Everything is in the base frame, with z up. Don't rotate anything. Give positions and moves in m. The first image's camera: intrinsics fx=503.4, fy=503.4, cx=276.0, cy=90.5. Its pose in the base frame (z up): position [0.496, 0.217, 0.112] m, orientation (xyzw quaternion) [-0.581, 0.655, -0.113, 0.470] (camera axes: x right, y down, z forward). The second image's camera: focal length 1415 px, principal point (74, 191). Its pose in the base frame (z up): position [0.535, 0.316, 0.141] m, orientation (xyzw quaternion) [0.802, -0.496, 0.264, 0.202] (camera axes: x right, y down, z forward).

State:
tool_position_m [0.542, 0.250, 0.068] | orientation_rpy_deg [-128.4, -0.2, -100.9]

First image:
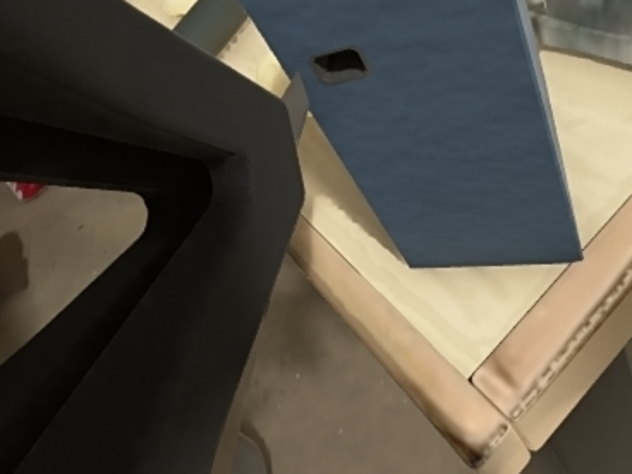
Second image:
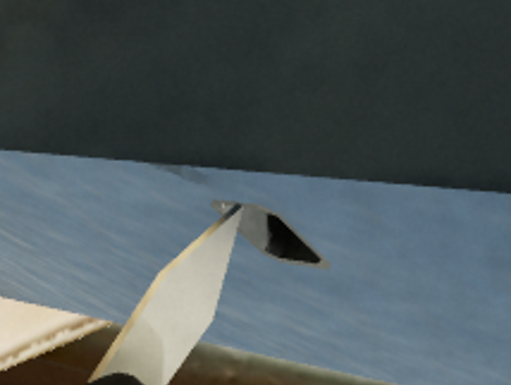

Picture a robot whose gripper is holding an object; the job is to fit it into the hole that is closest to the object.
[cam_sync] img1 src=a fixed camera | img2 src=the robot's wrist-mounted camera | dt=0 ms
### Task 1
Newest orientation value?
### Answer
[-128.4, -0.2, -100.9]

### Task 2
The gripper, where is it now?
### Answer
[0.542, 0.250, 0.068]

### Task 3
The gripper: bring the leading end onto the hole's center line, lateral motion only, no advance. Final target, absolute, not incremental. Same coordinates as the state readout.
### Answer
[0.541, 0.244, 0.066]
